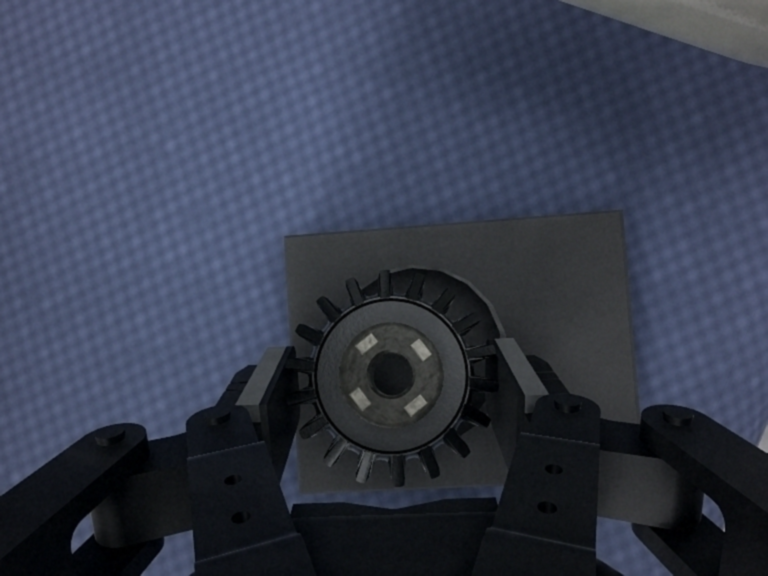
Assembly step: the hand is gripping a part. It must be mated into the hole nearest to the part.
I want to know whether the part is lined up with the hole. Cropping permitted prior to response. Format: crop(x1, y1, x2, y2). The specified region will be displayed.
crop(180, 150, 580, 550)
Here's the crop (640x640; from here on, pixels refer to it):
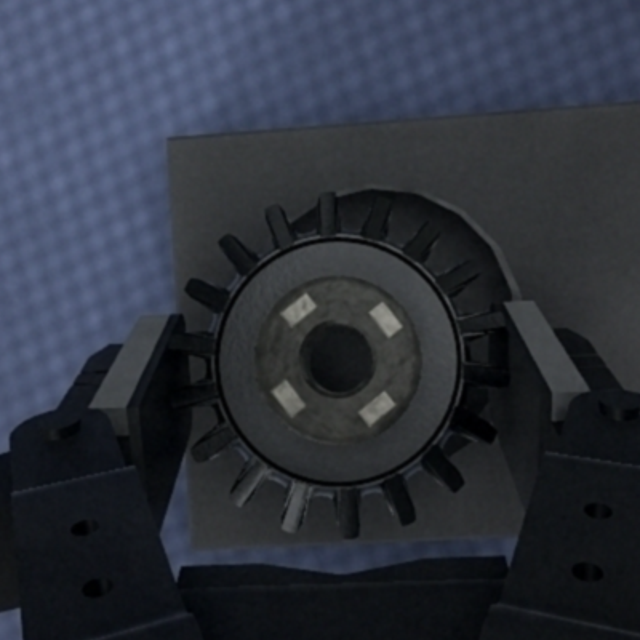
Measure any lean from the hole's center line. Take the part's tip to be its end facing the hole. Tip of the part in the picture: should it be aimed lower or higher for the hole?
higher
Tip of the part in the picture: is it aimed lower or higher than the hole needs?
lower
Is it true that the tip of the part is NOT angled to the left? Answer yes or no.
no
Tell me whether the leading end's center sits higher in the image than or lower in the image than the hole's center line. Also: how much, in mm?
5.1 mm lower
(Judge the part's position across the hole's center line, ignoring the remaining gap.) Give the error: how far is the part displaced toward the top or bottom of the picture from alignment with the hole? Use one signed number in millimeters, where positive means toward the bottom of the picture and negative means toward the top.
+5.1 mm
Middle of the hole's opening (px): (378, 328)
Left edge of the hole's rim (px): (234, 327)
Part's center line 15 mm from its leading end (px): (338, 360)
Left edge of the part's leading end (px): (187, 361)
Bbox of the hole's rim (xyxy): [236, 183, 523, 475]
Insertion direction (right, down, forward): [0.08, 0.03, 1.00]
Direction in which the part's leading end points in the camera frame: [0.02, 0.18, 0.98]
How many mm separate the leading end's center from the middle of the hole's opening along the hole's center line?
Can't tell exactly when looking along the axis: roughly 6 to 23 mm. A look from the side would help.
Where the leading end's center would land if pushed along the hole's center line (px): (342, 356)
